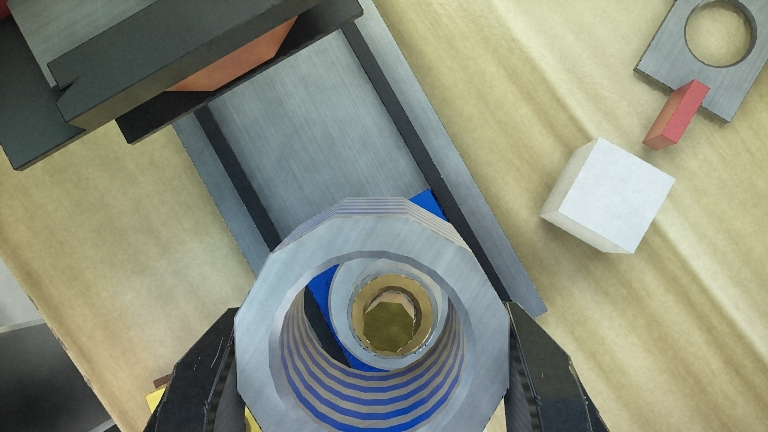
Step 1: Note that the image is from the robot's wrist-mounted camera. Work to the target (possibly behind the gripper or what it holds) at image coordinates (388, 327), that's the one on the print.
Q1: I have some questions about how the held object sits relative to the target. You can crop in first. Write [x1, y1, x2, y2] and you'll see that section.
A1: [160, 82, 510, 432]
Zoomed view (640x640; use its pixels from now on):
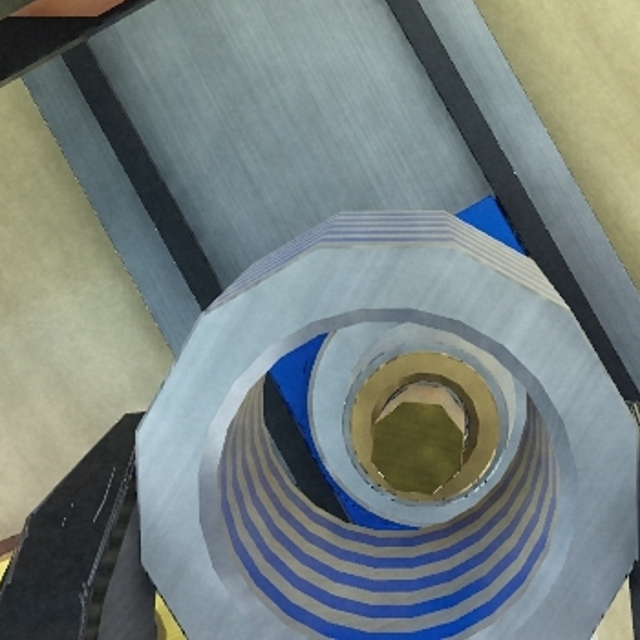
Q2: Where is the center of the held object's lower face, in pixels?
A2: [394, 399]
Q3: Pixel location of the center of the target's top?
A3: [417, 448]
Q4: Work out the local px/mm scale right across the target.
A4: 8.0
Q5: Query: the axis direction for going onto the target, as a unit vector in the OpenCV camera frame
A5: [0.04, 0.03, 1.00]
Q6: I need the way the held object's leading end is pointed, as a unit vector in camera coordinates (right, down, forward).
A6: [0.00, -0.09, 1.00]
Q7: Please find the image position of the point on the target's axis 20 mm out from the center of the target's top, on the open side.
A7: [412, 467]
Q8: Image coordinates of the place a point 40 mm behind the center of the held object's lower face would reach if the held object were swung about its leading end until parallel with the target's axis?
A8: [375, 431]
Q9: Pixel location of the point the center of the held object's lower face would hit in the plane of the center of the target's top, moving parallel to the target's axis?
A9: [396, 396]
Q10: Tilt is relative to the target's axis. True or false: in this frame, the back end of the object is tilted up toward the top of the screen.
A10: False
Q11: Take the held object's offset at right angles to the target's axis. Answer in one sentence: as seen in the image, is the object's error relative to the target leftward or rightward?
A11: Its error is leftward.
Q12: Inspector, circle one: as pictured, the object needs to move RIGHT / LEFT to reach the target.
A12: Right
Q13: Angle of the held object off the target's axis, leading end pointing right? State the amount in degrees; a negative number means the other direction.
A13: -1.8
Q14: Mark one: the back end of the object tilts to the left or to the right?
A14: right
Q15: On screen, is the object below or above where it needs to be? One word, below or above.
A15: above
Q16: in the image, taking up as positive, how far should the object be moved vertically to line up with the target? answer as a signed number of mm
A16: -6.5 mm
